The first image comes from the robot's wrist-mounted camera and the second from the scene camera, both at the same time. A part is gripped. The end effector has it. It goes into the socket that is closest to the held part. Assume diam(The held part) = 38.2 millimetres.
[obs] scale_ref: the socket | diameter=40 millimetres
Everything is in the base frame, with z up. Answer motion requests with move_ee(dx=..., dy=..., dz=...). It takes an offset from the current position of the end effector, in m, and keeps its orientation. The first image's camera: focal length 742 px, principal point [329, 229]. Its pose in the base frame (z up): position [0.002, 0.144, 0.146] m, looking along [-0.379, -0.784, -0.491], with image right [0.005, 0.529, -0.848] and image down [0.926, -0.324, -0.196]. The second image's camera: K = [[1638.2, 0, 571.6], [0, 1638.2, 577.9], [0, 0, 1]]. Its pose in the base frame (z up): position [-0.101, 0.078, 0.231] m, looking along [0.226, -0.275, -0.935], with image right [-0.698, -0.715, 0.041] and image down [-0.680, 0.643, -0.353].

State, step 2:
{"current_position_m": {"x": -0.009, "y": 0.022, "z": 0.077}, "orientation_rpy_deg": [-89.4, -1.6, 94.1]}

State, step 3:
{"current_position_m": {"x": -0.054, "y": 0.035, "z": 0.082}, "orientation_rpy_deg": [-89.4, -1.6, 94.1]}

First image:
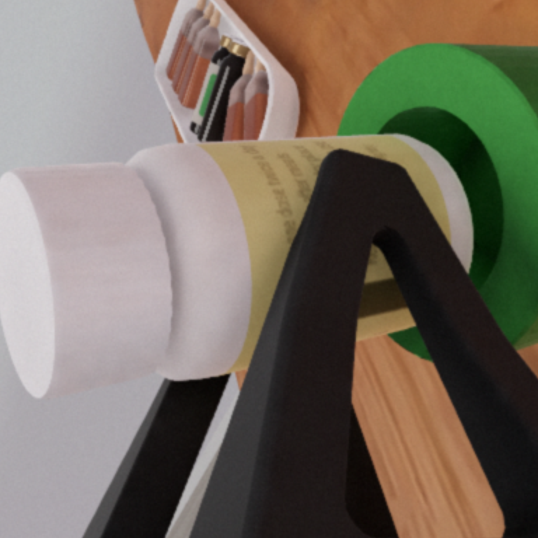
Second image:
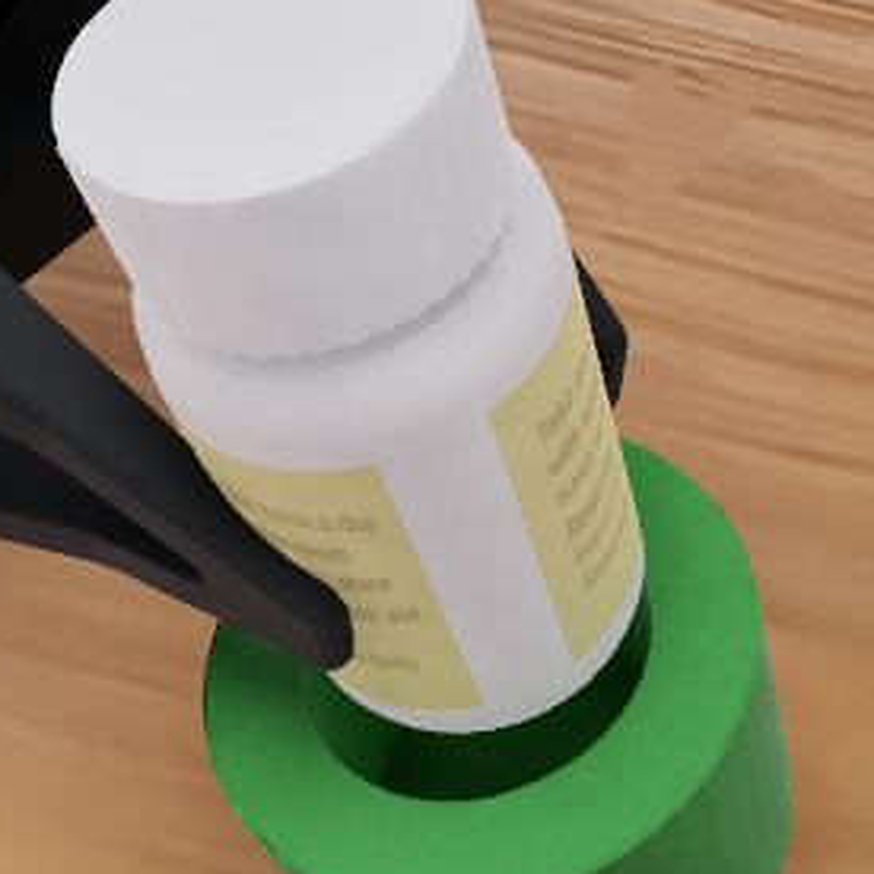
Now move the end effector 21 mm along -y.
move_ee(dx=0.000, dy=-0.021, dz=0.000)
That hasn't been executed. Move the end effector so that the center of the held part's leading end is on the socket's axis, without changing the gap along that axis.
move_ee(dx=-0.003, dy=0.004, dz=0.001)
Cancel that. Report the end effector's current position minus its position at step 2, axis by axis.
{"x": -0.045, "y": 0.013, "z": 0.005}
